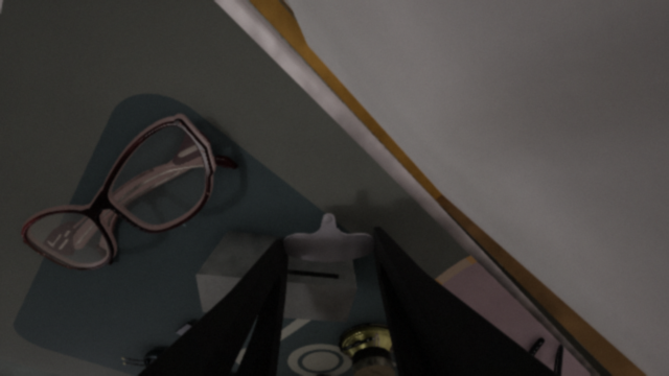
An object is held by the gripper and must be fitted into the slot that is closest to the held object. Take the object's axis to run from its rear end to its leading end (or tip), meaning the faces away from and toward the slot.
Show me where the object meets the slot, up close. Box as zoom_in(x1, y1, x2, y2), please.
zoom_in(200, 166, 410, 376)
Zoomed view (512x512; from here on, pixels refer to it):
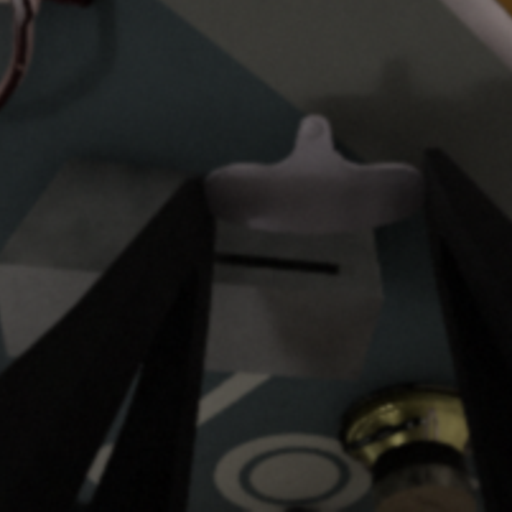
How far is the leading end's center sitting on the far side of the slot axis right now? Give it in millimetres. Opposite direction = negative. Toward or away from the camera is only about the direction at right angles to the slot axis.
-8.0
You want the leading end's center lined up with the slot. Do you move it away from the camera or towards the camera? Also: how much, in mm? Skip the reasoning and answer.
Away, 8.0 mm
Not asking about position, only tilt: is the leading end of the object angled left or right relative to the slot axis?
Right
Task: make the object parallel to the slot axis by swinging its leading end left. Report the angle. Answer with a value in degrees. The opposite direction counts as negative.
+9
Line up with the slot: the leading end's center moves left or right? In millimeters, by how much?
Left, 13.9 mm
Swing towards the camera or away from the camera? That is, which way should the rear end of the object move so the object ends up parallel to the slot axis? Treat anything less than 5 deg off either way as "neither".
neither
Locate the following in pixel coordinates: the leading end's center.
(314, 231)
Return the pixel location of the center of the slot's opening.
(243, 260)
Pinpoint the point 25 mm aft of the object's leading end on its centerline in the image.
(314, 127)
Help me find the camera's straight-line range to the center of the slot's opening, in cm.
12.3 cm
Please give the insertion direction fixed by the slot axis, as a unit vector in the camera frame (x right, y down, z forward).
[-0.17, 0.89, 0.42]
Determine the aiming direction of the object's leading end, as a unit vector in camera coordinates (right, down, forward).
[-0.02, 0.90, 0.43]
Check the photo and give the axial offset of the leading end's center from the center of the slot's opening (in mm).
20.3 mm
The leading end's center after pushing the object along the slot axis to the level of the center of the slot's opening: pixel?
(299, 299)
